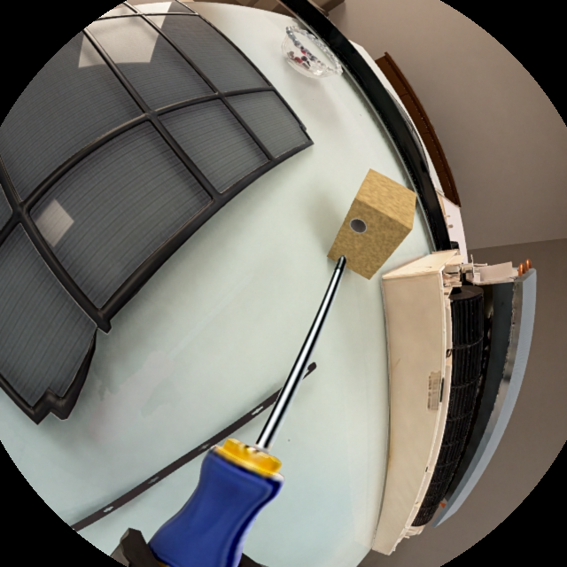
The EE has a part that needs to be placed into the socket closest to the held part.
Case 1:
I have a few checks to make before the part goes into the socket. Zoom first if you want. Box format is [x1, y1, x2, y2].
[300, 200, 410, 310]
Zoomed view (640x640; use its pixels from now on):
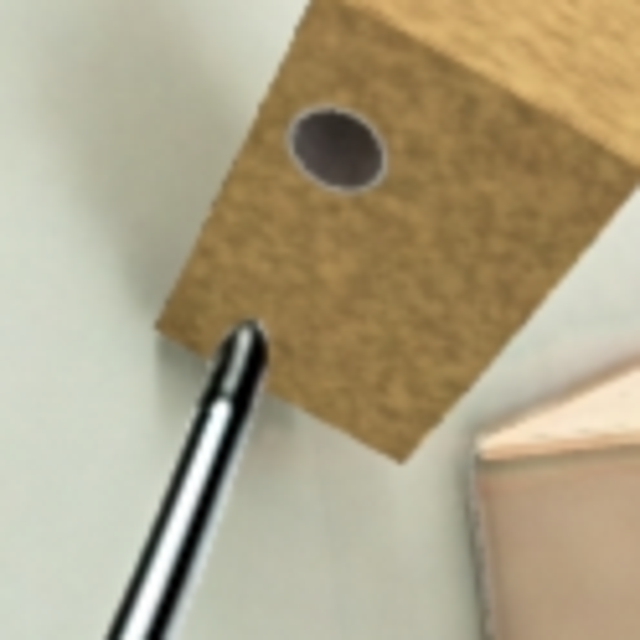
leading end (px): (253, 323)
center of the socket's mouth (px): (337, 150)
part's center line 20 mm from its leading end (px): (201, 465)
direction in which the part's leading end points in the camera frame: [0.40, -0.65, 0.64]
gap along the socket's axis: 34 mm
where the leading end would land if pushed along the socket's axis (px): (348, 112)
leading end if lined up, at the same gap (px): (242, 361)

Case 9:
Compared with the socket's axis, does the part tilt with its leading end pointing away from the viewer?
yes

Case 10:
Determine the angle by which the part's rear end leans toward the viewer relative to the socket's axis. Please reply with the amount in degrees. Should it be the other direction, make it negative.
12

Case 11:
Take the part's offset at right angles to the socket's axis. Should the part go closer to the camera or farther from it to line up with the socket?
Farther

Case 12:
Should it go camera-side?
No.

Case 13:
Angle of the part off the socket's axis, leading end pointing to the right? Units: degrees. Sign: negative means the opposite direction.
-3

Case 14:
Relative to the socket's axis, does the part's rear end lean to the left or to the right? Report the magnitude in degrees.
3 degrees right
